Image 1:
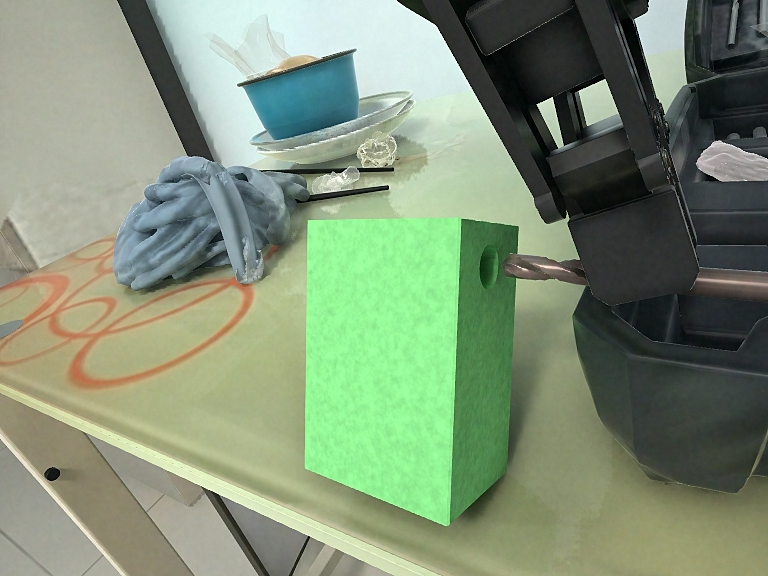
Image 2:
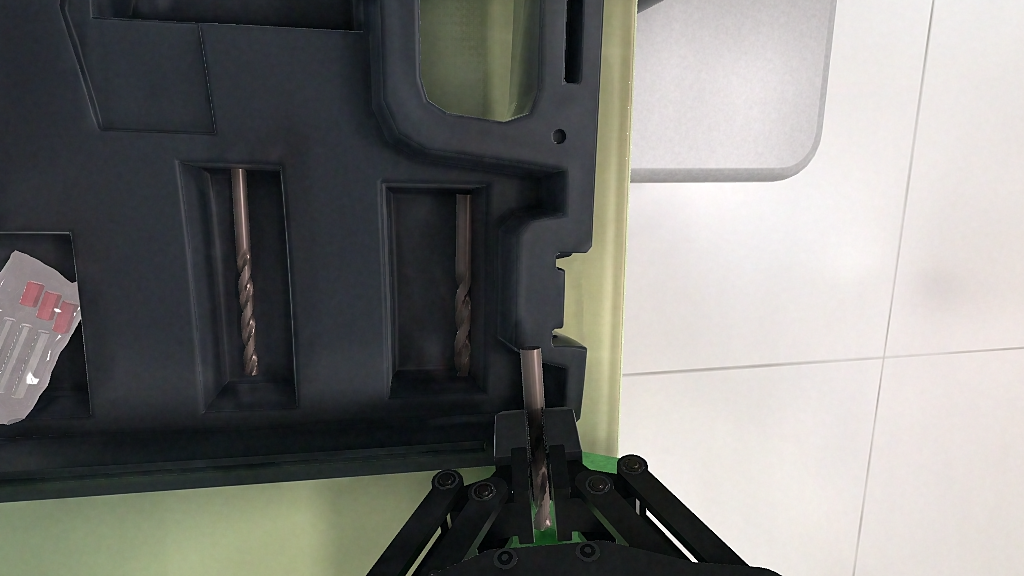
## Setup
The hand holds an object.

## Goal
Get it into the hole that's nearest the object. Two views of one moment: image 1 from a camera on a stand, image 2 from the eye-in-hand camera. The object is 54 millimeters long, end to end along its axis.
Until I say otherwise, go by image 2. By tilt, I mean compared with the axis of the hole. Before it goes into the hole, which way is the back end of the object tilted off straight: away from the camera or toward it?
The back end is tilted 4° away from the camera.
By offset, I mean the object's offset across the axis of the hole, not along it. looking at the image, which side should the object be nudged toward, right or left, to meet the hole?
right
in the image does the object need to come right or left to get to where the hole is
right
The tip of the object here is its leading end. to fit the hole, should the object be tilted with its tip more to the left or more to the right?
left
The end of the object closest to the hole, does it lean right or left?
It leans right.
